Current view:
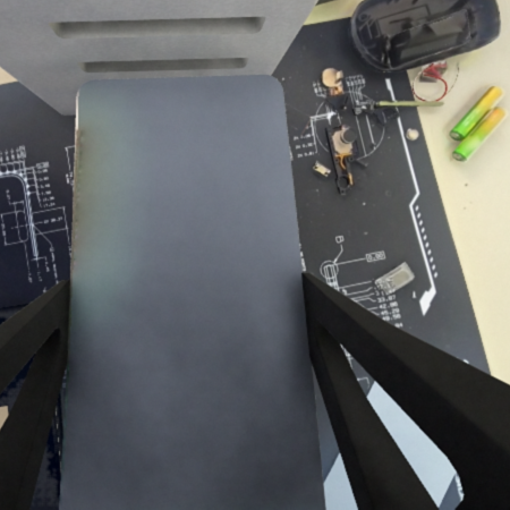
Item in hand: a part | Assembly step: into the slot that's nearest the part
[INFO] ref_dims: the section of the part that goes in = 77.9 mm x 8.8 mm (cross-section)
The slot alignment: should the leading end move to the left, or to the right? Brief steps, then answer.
Leading end at (179, 81), slot at (158, 28)
Gap along the axis ≈ 19.4 mm
Pushed straight in, it lands at (178, 33)
Its miss has a component of 20.4 px to the right
Scale that way ≈ 2.57 px/mm
Offset = 20.4 / 2.57 = 7.9 mm
Answer: Left

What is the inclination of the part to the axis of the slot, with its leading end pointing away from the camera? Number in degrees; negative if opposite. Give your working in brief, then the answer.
If it were straight, the part would be seen about 67° from end-on
It's seen about 60° from end-on
Its back end leans 67 - 60 = 7° nearer to the camera, so its leading end points further from the camera
Answer: 7

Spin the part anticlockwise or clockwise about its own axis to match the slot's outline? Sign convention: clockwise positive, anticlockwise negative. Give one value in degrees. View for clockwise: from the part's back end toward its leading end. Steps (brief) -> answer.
Across its leading end, its midline runs from (87, 83) to (271, 78)
Matched to the slot, that would run from (88, 84) to (271, 78)
So it's rolled about 0°
Answer: 0

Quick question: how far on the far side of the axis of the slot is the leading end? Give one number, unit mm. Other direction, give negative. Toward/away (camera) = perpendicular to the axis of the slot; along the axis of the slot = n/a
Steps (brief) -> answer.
Leading end at (179, 81), slot at (158, 28)
Gap along the axis ≈ 19.4 mm
Pushed straight in, it lands at (178, 33)
Its miss has a component of 5.7 px further from the camera
Scale that way ≈ 1.47 px/mm
Offset = 5.7 / 1.47 = 3.9 mm
Answer: 3.9
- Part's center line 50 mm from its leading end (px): (183, 208)
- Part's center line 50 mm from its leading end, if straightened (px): (183, 209)
